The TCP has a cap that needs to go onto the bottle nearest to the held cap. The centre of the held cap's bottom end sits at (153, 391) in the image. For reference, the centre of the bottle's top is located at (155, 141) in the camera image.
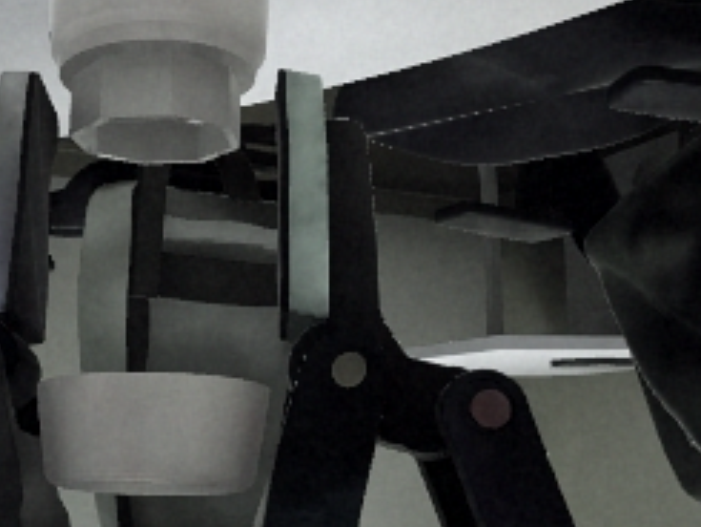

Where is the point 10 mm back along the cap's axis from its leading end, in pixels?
(151, 462)

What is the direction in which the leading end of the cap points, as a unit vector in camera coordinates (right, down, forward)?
[0.03, -0.93, 0.37]

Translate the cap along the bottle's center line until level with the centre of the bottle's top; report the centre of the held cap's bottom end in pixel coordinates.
(159, 117)

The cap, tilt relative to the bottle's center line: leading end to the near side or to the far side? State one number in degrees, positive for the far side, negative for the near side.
7

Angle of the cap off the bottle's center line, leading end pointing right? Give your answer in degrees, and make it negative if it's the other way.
0

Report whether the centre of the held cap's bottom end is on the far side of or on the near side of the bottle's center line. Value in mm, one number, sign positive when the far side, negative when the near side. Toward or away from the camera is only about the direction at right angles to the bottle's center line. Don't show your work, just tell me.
-12.7
